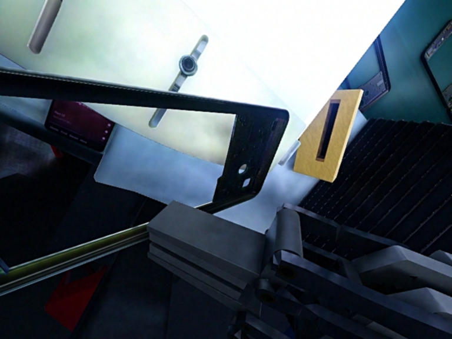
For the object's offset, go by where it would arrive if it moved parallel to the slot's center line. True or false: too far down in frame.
True

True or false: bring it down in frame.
False

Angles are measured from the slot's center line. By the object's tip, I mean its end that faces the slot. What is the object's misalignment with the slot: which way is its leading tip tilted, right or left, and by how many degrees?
Right, 7.6 degrees

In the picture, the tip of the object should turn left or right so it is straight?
left

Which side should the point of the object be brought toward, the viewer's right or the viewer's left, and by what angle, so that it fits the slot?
The viewer's left, 7.6°

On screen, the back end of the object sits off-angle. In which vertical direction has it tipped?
Up

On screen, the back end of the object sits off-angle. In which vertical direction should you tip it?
Down

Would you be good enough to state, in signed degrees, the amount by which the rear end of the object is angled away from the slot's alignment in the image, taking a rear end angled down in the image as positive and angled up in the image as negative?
-4.0°

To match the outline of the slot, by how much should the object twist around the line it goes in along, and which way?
Anticlockwise, 13.1°.

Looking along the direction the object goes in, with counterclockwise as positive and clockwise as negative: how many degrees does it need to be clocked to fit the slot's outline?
13.1°

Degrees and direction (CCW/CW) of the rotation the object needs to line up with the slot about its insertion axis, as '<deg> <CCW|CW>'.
13.1 CCW
